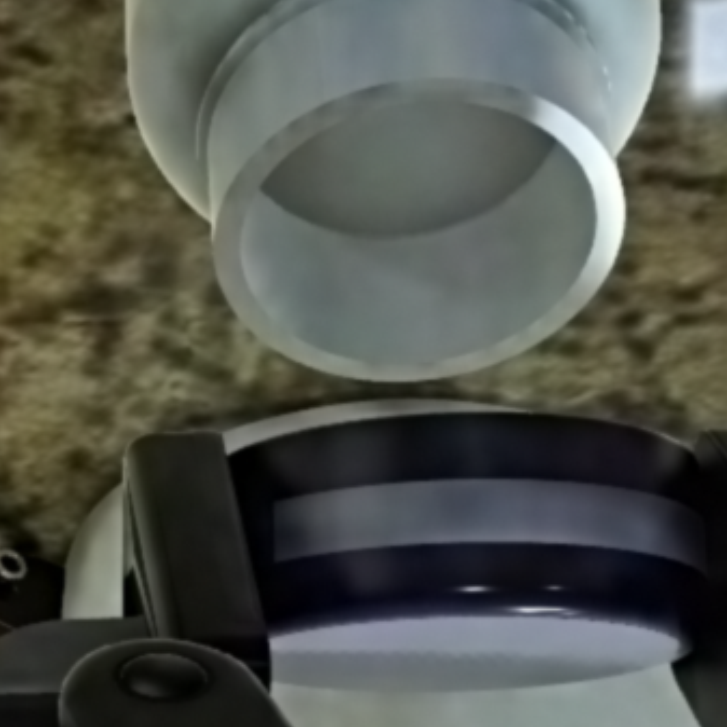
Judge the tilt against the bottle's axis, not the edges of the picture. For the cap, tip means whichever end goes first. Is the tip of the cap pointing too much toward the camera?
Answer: Yes
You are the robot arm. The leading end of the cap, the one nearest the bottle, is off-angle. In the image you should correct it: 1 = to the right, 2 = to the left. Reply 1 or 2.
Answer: 2
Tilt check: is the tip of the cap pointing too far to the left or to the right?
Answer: right
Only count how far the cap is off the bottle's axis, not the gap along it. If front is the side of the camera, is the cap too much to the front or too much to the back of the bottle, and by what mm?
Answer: Too much to the back, 1.9 mm.
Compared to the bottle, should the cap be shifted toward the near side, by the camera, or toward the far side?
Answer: Toward the near side, 1.9 mm.
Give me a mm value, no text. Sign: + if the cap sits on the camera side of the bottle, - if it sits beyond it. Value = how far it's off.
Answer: -1.9
